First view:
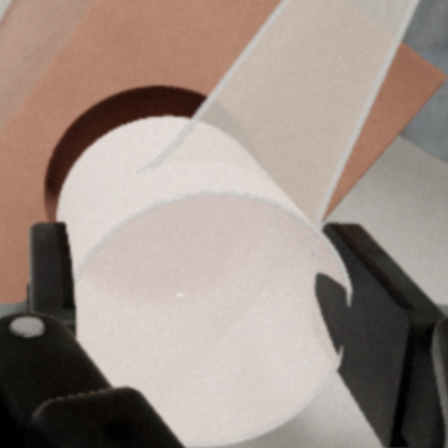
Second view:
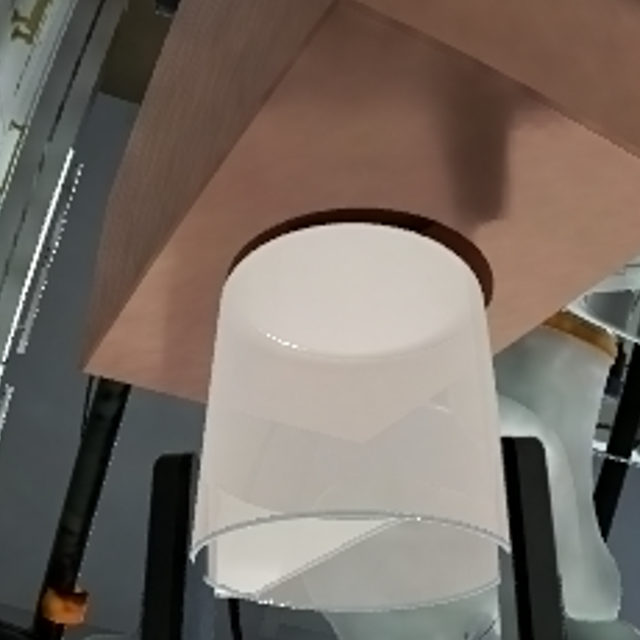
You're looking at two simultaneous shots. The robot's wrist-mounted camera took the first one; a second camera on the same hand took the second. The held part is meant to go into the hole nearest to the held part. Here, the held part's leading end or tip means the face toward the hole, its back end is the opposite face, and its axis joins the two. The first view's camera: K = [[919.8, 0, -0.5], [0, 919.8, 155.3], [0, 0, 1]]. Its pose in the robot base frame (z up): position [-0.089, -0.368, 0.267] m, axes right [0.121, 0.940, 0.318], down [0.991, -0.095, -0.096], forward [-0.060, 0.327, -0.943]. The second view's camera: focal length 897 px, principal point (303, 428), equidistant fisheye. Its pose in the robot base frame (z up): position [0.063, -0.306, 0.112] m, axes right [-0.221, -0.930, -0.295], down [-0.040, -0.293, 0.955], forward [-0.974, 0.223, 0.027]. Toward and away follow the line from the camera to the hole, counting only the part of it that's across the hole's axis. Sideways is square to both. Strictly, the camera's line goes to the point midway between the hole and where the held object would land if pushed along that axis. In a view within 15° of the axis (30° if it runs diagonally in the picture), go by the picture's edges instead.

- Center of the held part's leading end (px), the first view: (159, 211)
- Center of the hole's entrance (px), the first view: (152, 191)
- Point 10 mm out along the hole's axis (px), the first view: (160, 209)
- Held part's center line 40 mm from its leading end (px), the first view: (197, 303)
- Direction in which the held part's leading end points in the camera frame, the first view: [0.00, -0.34, 0.94]
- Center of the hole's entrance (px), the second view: (359, 293)
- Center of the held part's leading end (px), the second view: (352, 296)
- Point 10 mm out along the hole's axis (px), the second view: (360, 342)
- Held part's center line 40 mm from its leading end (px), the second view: (352, 519)
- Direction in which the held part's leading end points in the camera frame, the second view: [0.02, -0.90, 0.43]
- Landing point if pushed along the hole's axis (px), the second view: (352, 282)
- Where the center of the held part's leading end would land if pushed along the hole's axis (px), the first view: (157, 205)
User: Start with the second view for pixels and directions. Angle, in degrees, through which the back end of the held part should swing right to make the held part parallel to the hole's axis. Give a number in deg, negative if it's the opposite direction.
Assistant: 0
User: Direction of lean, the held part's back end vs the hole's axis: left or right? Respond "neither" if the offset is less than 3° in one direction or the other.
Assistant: neither
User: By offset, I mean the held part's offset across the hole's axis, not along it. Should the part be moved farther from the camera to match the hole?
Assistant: Yes
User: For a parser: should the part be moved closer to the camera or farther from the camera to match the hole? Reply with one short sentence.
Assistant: It should be moved farther from the camera.
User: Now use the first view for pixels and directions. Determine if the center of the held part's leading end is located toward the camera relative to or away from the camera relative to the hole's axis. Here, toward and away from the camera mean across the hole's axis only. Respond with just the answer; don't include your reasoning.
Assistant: Away
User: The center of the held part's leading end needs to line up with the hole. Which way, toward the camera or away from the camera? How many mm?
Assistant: Toward, 4 mm
